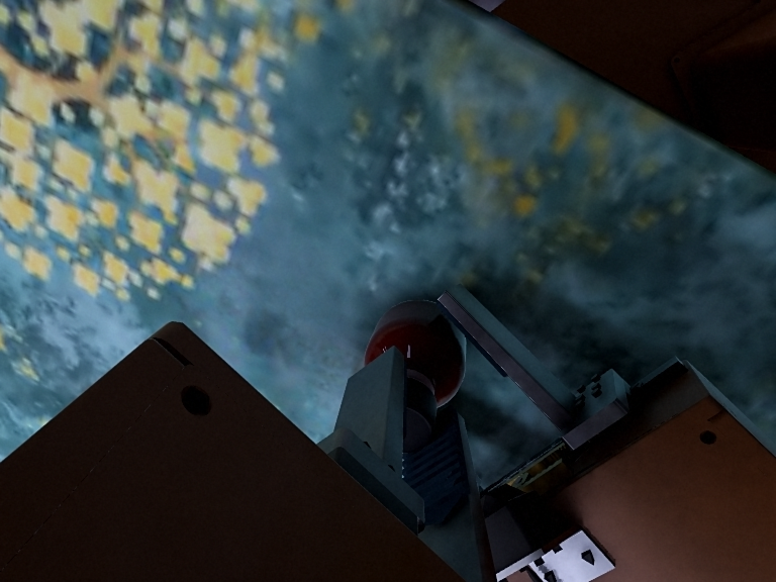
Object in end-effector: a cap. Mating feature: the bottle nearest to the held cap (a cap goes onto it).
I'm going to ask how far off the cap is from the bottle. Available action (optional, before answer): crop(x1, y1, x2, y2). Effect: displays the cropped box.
crop(350, 360, 460, 470)
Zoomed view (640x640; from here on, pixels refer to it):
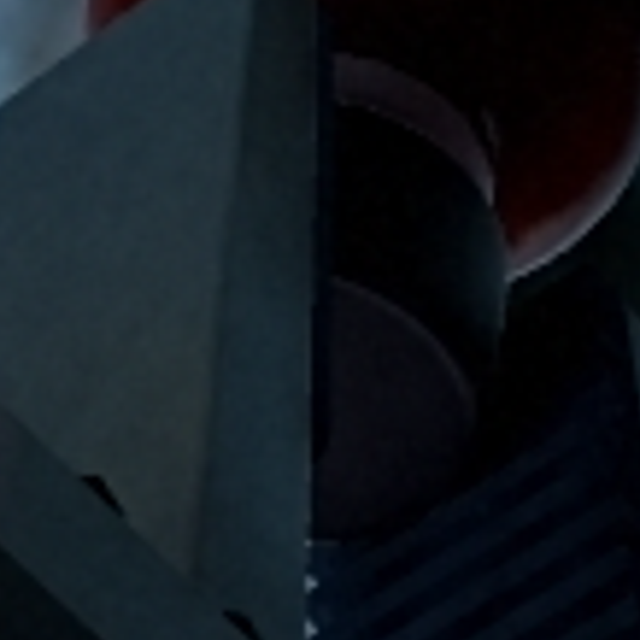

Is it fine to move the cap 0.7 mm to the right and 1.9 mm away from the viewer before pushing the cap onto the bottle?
Not yet. Tilt the cap's rear end 5.8° toward the viewer, pivoting on its leading end. Then make that move, and push it straight on.
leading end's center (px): (312, 249)
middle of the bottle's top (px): (327, 236)
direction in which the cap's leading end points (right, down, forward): [0.16, -0.46, 0.87]
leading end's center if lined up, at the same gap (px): (318, 274)
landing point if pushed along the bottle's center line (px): (321, 211)
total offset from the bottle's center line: 2.0 mm
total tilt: 6.0°
